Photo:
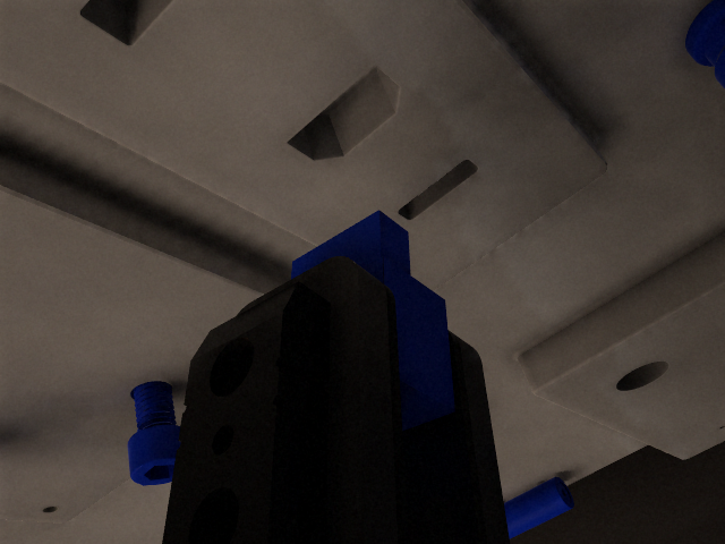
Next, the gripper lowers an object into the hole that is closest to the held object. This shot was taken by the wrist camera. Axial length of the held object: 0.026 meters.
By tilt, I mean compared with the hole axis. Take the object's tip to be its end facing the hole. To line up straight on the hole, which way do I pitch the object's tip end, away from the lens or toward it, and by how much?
Toward the lens, 4°

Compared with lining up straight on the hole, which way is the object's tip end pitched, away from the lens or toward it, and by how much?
Away from the lens, 4°

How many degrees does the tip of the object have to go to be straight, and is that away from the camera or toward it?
4°, toward the camera

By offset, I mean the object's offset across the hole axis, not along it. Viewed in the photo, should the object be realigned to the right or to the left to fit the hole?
Right

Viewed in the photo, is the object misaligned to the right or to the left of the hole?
Left

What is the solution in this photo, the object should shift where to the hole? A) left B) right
B

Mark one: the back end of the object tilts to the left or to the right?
left

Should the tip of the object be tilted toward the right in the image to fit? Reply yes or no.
no

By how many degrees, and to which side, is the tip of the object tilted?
15° to the right
